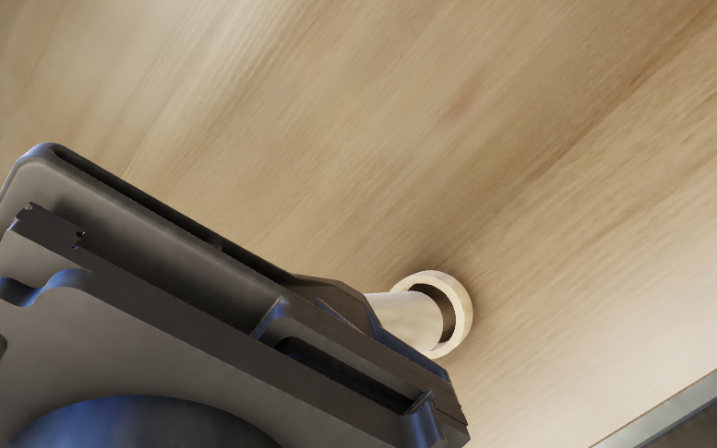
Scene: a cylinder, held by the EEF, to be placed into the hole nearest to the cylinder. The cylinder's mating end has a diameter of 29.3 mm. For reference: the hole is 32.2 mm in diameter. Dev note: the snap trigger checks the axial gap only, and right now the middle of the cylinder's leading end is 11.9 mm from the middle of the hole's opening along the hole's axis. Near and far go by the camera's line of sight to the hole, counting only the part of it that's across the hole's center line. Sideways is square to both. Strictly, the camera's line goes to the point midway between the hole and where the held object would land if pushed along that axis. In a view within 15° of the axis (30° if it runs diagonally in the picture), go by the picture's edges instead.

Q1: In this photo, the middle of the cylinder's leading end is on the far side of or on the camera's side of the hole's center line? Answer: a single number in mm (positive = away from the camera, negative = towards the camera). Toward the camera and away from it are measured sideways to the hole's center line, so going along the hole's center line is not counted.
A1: 0.1
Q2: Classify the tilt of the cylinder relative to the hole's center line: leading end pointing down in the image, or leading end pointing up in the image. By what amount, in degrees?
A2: down, 8°
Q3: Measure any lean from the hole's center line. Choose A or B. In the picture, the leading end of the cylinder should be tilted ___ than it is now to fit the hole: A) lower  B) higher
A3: B
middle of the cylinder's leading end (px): (412, 323)
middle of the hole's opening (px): (422, 317)
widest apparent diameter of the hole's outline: 70 px
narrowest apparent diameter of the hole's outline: 63 px
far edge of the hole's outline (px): (396, 333)
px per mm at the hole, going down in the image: 2.1
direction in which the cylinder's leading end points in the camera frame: [0.48, -0.02, 0.88]
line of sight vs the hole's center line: 24°
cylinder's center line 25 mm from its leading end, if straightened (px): (391, 336)
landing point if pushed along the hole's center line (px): (422, 317)
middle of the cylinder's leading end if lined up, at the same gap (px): (413, 323)
